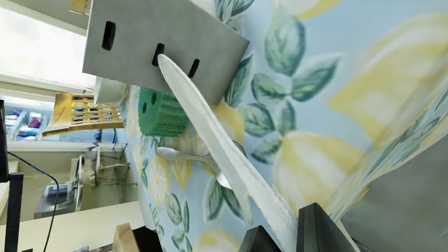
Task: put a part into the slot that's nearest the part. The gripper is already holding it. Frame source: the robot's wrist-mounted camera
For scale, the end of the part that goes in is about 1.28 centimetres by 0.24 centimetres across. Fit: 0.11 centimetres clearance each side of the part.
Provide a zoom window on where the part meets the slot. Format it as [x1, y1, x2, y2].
[120, 10, 220, 110]
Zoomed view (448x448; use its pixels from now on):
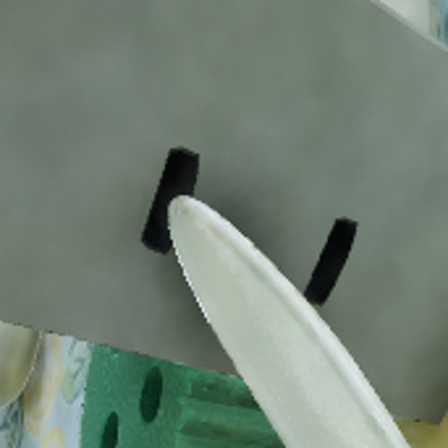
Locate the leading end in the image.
(173, 202)
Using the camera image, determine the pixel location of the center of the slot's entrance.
(171, 202)
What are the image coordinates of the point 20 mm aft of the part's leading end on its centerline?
(235, 289)
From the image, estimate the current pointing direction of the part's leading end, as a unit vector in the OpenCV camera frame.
[-0.56, -0.75, 0.35]
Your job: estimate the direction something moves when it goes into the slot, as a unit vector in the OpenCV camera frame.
[-0.48, -0.61, 0.63]
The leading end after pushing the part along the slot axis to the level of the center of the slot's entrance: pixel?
(166, 192)
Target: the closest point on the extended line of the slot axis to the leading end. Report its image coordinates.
(178, 212)
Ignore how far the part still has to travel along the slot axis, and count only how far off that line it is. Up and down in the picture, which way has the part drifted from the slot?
Up
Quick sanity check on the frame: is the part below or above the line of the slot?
Above
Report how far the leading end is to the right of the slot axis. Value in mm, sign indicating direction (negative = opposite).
0
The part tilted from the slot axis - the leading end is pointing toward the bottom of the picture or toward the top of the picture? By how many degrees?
17 degrees up
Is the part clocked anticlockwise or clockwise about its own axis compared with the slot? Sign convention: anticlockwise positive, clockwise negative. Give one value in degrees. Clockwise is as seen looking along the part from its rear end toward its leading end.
-8
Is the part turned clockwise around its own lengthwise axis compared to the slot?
Yes
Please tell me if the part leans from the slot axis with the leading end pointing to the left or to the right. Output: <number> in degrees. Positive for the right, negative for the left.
-7
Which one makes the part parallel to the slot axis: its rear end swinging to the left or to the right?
Left
